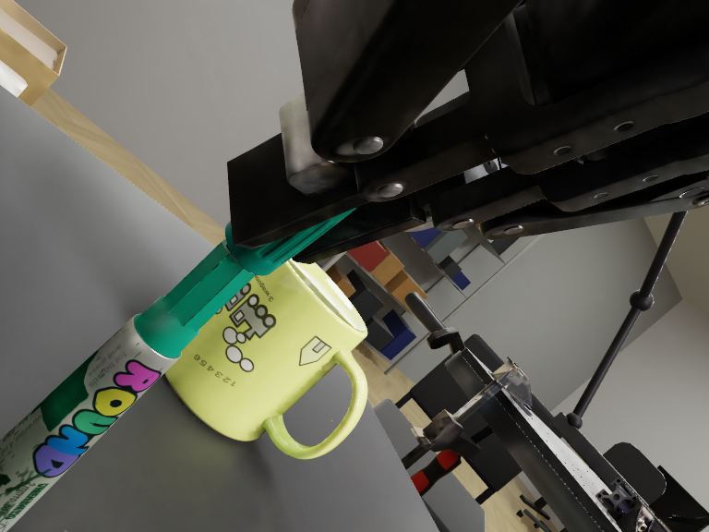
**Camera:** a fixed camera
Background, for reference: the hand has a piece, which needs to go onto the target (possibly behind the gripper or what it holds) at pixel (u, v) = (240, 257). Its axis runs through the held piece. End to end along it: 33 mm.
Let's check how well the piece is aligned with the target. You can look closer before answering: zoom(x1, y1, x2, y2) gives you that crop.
zoom(200, 200, 300, 300)
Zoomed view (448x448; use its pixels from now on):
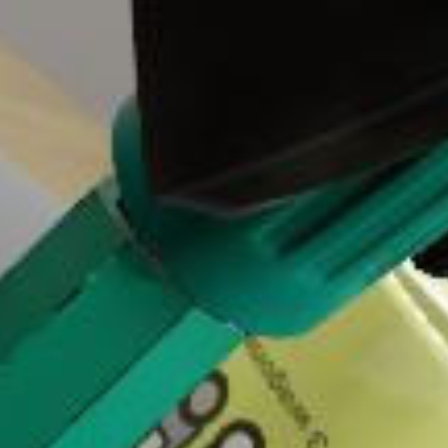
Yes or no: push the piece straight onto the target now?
No. Tilt the piece's rear end 7° up in the image and 21° away from the camera, pivoting on its leading end. Then push it straight on.
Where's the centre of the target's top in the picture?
(178, 254)
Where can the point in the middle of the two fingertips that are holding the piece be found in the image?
(319, 72)
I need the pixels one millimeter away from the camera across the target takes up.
4.2
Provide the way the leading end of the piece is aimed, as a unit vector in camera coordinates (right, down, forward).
[-0.76, 0.48, 0.43]
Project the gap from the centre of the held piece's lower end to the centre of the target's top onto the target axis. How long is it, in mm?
4 mm
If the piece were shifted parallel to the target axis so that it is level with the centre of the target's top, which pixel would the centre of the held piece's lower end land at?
(180, 253)
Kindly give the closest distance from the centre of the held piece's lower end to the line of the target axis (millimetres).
0 mm
